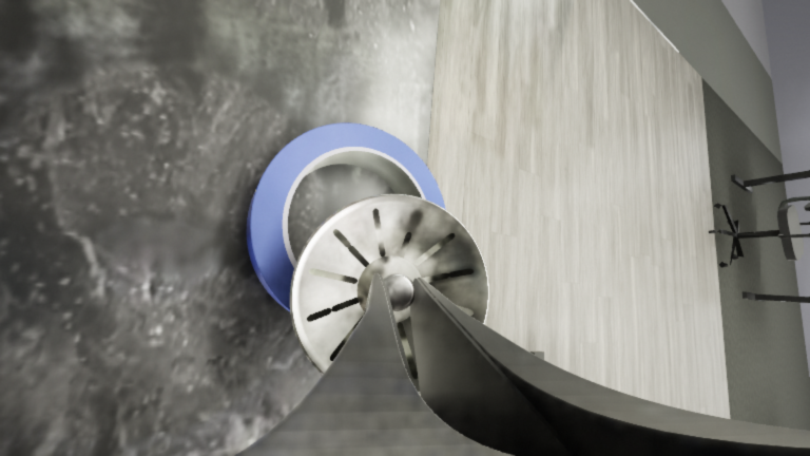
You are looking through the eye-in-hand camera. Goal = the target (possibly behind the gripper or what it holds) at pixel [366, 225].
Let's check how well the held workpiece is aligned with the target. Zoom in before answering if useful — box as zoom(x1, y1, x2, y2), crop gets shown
zoom(160, 36, 580, 456)
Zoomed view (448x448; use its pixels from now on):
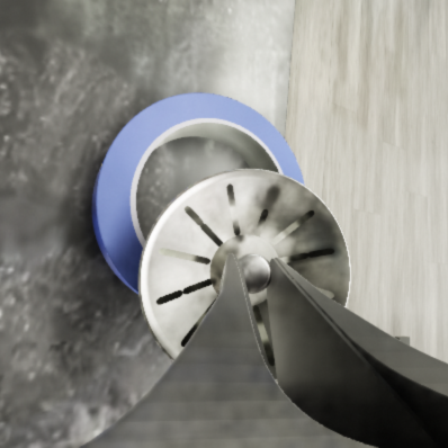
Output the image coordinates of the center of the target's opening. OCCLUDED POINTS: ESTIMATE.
[220, 201]
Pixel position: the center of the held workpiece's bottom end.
[244, 269]
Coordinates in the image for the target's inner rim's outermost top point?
[216, 122]
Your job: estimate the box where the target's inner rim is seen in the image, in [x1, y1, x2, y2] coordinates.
[136, 122, 286, 284]
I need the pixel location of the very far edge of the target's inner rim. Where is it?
[286, 201]
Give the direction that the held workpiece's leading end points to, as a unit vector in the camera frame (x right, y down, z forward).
[-0.21, 0.05, 0.98]
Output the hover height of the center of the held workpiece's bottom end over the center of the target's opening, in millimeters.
16 mm
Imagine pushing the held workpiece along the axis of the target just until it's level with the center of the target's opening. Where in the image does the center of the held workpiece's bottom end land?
[229, 267]
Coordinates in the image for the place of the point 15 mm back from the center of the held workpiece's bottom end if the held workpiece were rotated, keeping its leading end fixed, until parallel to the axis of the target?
[262, 271]
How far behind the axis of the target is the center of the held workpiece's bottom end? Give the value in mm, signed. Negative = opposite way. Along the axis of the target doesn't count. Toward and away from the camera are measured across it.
+3
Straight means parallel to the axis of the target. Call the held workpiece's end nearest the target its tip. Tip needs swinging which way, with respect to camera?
Toward the camera.
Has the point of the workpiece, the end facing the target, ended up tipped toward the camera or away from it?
Away from it
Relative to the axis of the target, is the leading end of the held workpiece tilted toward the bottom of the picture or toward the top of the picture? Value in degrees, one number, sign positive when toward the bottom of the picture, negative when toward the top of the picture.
-2
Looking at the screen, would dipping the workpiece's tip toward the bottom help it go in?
Yes
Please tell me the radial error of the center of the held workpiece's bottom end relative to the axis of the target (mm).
31 mm
